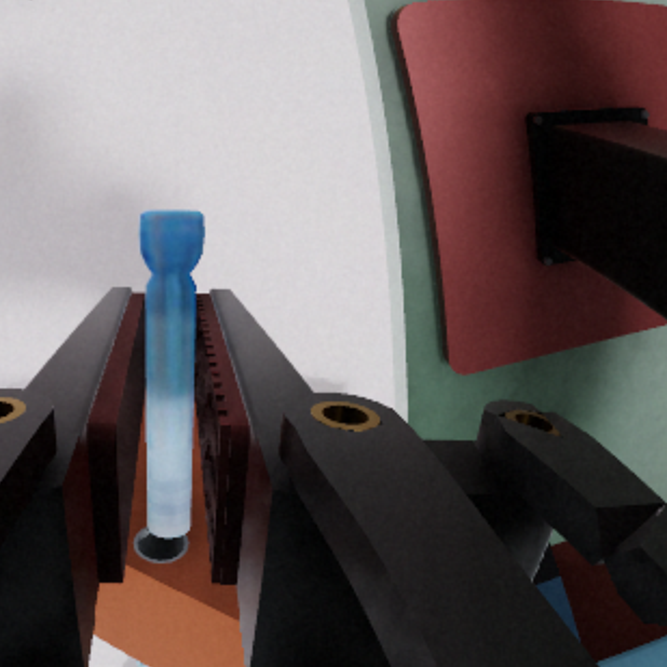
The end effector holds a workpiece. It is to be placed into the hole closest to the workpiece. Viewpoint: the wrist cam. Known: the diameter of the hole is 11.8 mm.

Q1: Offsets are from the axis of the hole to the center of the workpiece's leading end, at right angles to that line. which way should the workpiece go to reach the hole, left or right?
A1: left
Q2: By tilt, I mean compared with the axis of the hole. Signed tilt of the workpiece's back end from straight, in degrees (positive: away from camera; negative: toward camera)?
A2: +11.7°
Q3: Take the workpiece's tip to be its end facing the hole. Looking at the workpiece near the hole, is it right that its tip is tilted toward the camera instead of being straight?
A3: Yes
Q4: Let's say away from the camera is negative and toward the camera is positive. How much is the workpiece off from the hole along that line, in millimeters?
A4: -3.6 mm
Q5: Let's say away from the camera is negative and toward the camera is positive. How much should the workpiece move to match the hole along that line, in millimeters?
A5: +3.6 mm
